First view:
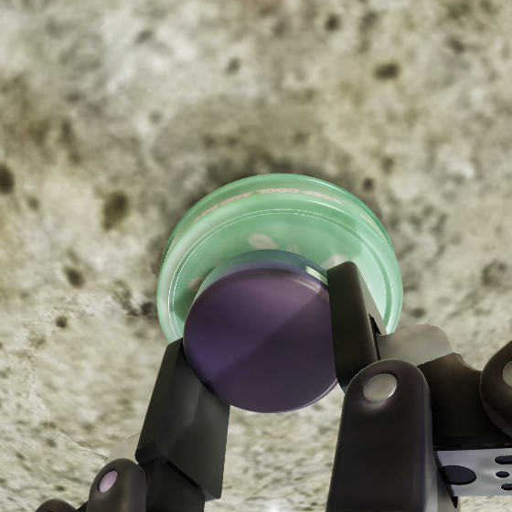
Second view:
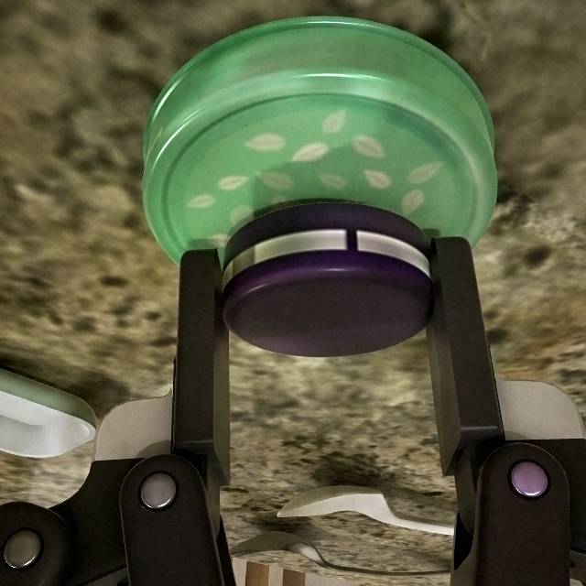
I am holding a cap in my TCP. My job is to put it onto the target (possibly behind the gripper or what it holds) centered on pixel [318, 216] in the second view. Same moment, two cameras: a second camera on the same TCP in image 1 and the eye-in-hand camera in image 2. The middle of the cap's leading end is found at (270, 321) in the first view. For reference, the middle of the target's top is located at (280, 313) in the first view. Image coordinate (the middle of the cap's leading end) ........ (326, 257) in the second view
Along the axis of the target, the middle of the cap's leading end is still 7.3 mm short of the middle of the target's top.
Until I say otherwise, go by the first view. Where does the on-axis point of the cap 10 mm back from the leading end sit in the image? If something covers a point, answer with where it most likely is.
(267, 342)
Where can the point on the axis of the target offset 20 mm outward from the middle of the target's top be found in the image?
(284, 363)
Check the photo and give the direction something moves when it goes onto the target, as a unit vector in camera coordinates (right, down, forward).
[-0.05, -0.64, 0.77]
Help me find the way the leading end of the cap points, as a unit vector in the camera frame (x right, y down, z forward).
[0.03, -0.53, 0.85]
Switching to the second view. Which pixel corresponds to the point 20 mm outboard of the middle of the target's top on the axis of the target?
(320, 301)
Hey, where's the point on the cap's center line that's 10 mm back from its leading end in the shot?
(327, 304)
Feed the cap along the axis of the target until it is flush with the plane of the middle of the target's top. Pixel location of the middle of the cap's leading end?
(325, 228)
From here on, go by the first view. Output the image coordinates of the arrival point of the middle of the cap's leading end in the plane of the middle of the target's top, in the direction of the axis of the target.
(269, 305)
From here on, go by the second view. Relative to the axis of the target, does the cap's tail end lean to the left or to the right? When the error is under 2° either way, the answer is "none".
none
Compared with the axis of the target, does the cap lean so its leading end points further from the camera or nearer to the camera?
nearer
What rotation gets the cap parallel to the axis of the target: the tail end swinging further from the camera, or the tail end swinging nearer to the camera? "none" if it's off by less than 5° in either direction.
nearer
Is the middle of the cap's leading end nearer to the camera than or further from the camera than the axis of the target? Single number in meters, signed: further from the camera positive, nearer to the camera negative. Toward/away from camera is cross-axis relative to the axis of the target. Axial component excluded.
+0.004
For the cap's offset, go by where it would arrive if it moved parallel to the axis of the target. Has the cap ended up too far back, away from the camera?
Yes
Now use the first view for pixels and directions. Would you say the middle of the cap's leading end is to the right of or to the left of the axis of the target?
left
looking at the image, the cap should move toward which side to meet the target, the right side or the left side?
the right side
